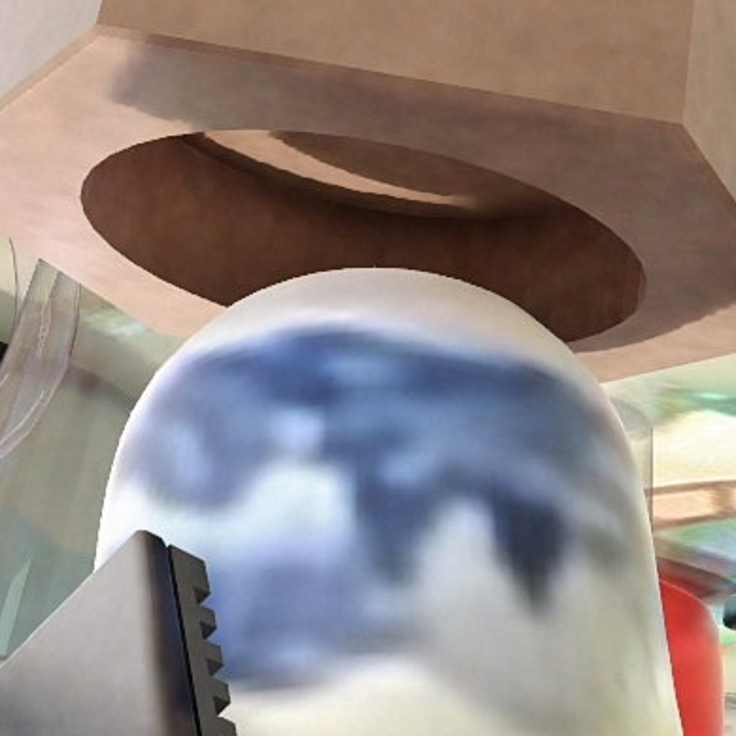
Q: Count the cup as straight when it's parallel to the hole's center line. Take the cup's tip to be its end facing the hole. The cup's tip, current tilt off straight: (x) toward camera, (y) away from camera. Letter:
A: y

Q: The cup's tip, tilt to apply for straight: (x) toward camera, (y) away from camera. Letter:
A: x

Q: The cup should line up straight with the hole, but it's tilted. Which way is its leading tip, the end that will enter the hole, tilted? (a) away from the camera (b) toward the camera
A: a

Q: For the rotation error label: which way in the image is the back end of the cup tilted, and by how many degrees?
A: Right, 8.1°

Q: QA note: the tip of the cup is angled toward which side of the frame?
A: Left

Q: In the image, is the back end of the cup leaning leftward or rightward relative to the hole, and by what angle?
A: Rightward, 8.1°

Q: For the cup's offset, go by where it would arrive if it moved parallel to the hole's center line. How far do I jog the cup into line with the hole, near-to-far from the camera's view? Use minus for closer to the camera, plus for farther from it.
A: -14 mm

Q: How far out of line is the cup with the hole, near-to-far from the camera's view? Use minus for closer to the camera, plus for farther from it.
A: +14 mm

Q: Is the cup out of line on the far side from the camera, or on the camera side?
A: On the far side from the camera, 14 mm.

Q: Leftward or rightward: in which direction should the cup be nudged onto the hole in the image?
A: Leftward

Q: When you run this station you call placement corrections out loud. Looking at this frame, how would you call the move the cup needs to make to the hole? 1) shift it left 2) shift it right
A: 1

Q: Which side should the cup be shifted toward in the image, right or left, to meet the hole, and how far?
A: Left, 4 mm
